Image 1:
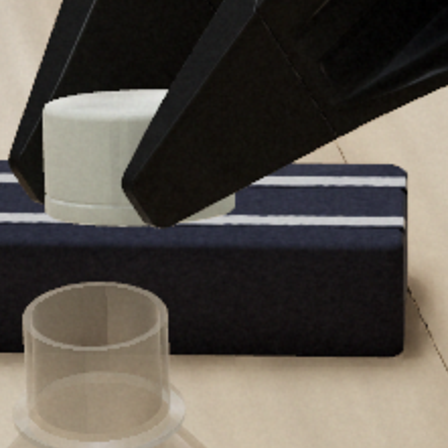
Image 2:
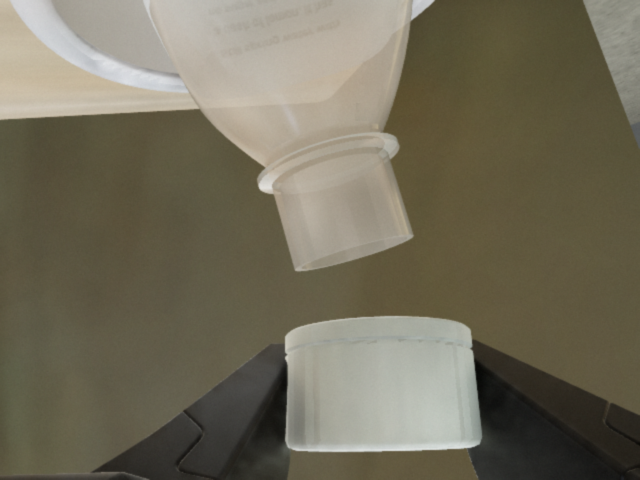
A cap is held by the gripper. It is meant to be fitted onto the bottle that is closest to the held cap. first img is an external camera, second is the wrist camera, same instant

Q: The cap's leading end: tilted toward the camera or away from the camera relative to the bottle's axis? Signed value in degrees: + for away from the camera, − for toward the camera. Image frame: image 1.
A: -18
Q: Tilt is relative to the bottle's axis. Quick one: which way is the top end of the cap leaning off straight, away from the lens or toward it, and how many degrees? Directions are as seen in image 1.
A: Away from the lens, 18°
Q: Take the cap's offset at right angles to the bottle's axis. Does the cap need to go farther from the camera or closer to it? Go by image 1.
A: Closer to the camera, by 7 mm.
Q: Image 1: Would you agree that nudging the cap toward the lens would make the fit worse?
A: No
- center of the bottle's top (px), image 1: (95, 315)
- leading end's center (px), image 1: (140, 211)
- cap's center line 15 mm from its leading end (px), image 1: (137, 124)
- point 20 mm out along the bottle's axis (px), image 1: (90, 211)
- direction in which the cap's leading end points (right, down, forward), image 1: [0.03, 0.99, 0.16]
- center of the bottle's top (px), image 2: (354, 253)
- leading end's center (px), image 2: (376, 333)
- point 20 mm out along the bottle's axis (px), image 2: (382, 351)
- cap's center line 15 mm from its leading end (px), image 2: (381, 422)
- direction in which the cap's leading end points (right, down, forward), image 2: [-0.02, -0.94, 0.33]
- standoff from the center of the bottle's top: 16 mm
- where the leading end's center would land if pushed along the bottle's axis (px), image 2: (351, 247)
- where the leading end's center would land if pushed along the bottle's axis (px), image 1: (143, 293)
